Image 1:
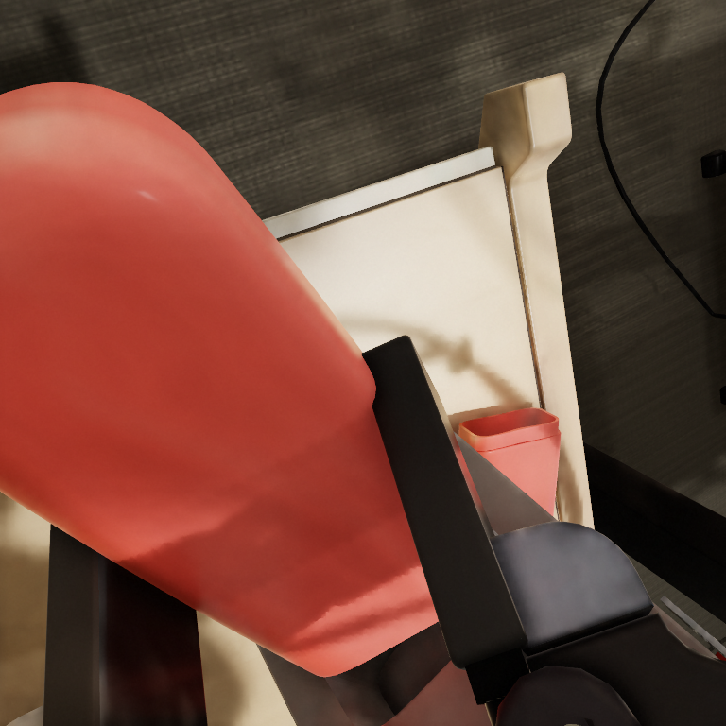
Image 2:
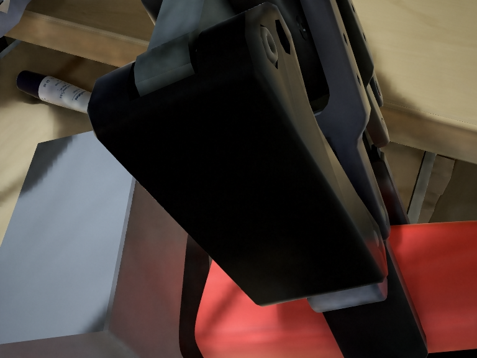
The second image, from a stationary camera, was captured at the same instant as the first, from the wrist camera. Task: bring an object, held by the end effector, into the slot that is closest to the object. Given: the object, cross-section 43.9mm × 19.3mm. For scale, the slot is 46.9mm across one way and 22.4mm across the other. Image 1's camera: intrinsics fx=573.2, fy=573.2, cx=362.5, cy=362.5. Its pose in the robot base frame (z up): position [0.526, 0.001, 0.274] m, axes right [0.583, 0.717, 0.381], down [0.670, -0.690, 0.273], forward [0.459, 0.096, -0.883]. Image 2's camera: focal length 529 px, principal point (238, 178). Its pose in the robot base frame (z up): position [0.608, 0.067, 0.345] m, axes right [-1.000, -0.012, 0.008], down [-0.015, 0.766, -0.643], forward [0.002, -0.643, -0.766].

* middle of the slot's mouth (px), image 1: (417, 613)
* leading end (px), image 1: (394, 592)
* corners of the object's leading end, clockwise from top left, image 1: (291, 601), (465, 502), (511, 581), (316, 691)
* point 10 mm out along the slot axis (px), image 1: (398, 601)
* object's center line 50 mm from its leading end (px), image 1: (276, 483)
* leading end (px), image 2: (215, 298)
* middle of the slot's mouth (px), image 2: (195, 295)
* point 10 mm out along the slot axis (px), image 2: (224, 291)
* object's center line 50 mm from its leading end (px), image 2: (368, 287)
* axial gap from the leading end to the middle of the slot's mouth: 5.2 mm
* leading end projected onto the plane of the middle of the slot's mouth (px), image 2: (200, 300)
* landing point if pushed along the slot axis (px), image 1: (404, 598)

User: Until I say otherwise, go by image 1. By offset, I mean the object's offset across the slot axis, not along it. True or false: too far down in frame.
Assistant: False

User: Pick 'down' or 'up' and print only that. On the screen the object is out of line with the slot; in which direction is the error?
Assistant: up

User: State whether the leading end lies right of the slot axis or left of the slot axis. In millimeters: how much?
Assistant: left, 2.9 mm

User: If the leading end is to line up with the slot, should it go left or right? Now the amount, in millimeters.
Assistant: right, 2.9 mm

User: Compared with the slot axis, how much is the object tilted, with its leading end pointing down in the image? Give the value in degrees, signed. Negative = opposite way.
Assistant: 2

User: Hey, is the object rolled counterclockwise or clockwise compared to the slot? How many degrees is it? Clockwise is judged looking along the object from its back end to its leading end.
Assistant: clockwise, 14 degrees

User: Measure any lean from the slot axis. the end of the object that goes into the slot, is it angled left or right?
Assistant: left

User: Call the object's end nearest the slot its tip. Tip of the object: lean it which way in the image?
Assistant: Right

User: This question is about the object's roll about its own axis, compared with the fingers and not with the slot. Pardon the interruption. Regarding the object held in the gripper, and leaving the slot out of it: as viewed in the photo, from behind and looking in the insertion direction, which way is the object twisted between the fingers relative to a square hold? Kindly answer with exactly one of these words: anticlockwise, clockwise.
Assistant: anticlockwise

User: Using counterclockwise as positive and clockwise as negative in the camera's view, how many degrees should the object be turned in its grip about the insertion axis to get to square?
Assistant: -9°

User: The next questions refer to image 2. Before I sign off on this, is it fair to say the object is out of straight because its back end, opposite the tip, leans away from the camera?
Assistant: No

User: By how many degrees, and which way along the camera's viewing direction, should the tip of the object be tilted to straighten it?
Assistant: 3° toward the camera

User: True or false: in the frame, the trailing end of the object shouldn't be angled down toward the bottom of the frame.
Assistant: True

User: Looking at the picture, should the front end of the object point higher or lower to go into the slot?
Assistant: lower

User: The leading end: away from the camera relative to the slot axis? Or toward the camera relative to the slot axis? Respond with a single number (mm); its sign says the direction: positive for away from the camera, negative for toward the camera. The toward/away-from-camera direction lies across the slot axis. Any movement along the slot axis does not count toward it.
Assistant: 4.0

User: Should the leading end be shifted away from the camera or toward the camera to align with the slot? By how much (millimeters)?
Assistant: toward, 4.0 mm
